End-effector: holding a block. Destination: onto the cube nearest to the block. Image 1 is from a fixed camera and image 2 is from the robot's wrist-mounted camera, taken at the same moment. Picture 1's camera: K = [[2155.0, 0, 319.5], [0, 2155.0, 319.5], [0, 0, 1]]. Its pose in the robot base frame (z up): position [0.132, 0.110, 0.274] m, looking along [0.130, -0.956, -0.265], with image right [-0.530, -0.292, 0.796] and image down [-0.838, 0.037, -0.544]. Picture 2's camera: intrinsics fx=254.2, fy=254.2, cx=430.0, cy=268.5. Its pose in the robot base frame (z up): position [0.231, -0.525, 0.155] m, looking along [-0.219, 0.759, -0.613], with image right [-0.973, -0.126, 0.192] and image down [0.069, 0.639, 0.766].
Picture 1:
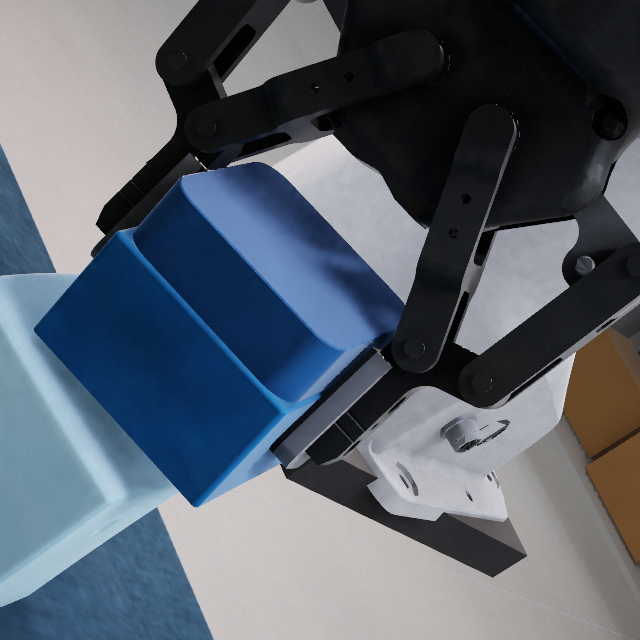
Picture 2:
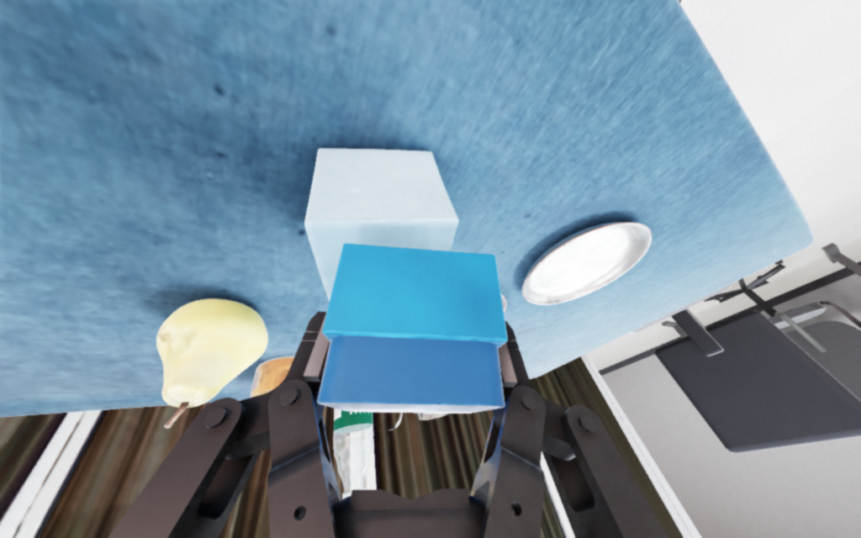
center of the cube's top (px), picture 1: [99, 375]
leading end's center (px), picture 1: [167, 396]
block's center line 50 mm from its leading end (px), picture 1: [286, 265]
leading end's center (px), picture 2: [416, 284]
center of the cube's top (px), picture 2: [386, 273]
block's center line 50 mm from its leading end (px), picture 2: [411, 394]
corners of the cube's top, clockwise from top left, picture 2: [303, 226], [458, 222], [436, 302], [331, 313]
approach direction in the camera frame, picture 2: [-0.19, -0.77, 0.61]
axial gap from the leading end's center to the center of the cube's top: 11.7 mm
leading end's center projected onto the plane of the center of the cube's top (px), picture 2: [413, 267]
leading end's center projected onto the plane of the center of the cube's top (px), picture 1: [133, 419]

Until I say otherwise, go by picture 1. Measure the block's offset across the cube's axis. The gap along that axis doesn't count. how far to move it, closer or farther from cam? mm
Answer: closer, 1.6 mm

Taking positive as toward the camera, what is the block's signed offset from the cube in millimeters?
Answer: -1.6 mm

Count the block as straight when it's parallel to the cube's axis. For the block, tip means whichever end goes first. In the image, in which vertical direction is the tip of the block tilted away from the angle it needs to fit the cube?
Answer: Down

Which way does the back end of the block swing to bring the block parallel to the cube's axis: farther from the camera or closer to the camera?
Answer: farther

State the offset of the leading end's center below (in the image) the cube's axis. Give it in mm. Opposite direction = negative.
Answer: 14.7

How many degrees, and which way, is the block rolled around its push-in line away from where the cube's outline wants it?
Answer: 1.6° counterclockwise.

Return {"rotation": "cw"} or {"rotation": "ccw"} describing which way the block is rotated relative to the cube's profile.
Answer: {"rotation": "ccw"}
